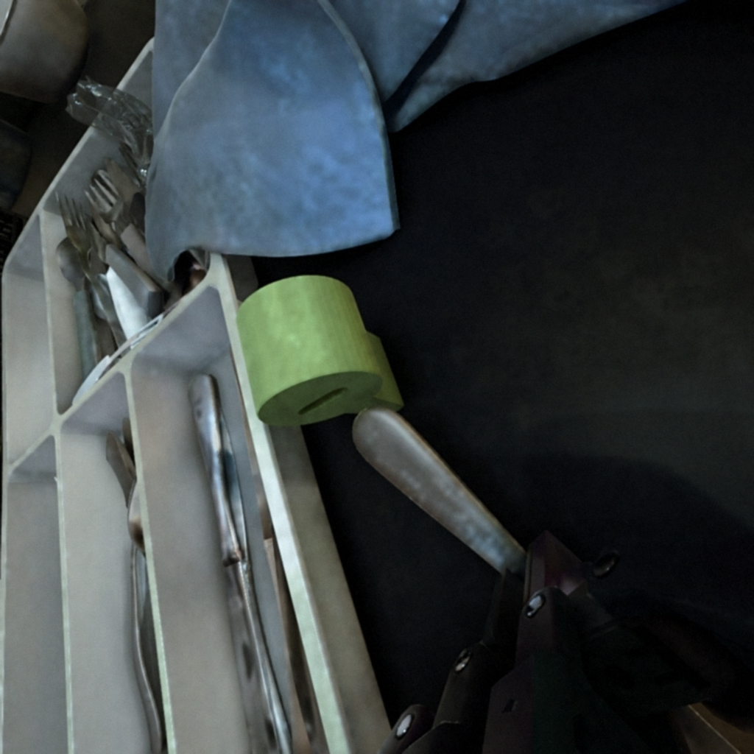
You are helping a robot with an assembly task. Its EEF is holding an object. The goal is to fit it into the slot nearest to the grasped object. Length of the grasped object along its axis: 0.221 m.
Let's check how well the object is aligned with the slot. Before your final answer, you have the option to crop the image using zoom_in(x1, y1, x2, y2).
zoom_in(260, 310, 610, 660)
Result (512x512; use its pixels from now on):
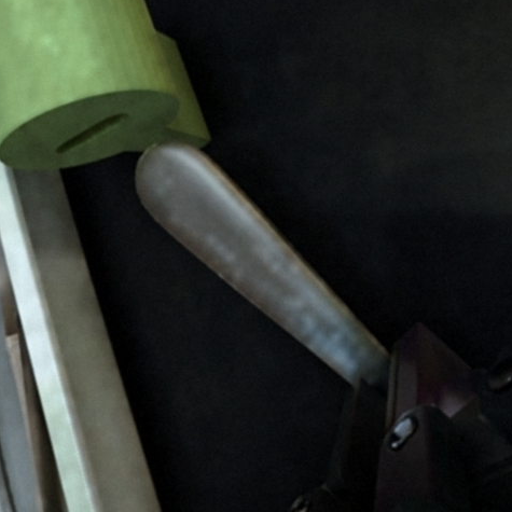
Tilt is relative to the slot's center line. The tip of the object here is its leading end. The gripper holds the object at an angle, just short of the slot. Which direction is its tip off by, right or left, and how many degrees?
Left, 27.4 degrees
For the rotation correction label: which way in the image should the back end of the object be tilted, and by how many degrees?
Left, 27.4°
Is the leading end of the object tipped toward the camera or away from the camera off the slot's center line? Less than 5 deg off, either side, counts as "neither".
neither
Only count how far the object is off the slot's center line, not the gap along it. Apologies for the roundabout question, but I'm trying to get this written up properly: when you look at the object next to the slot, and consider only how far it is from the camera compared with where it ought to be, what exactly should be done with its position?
Move it closer to the camera
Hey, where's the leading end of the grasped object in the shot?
[144, 153]
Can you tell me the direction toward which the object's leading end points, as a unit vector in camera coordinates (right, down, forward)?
[-0.71, -0.65, 0.27]
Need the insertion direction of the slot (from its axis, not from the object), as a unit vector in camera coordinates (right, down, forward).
[-0.31, -0.88, 0.35]
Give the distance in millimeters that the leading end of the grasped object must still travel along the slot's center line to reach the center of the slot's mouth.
8.2 mm
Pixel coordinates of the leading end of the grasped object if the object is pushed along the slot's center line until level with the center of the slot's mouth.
[134, 122]
